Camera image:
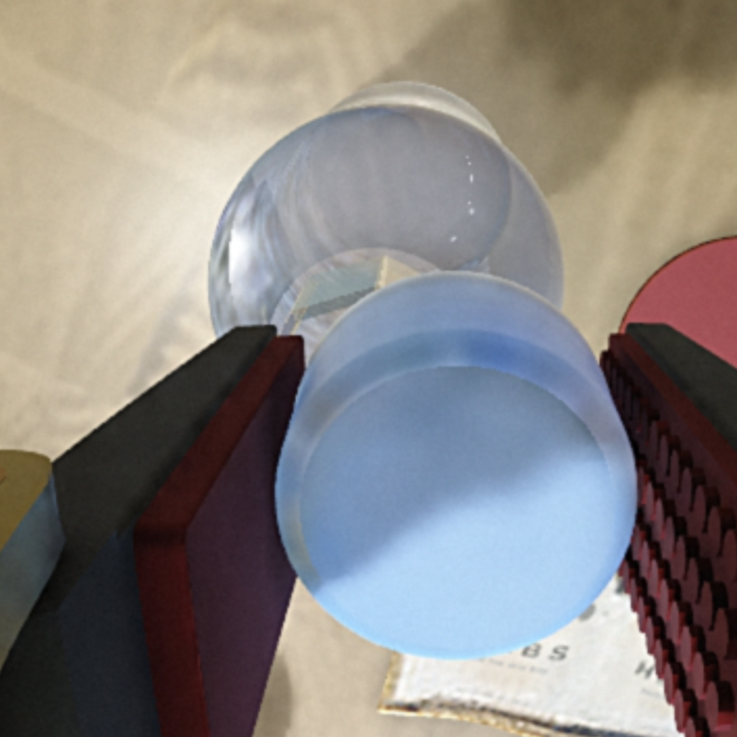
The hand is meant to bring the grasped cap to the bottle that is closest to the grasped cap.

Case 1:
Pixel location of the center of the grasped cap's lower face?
[452, 420]
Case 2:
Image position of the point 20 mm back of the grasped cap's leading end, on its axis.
[457, 503]
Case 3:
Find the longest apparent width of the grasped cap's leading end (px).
308 px
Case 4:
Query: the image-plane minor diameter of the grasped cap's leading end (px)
286 px
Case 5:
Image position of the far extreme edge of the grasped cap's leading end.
[443, 556]
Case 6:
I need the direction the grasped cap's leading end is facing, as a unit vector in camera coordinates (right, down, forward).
[-0.03, -0.50, 0.86]
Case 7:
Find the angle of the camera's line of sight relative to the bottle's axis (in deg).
19°
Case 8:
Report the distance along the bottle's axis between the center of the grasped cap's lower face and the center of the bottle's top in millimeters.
14 mm
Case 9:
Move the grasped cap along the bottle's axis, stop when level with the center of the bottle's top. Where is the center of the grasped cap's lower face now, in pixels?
[450, 379]
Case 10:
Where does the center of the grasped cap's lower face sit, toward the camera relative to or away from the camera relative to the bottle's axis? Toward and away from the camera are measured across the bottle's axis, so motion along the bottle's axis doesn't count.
Toward
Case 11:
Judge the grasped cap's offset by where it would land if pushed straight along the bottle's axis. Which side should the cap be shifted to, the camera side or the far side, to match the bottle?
The far side, 3 mm.
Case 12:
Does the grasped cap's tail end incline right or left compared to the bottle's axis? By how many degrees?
0°
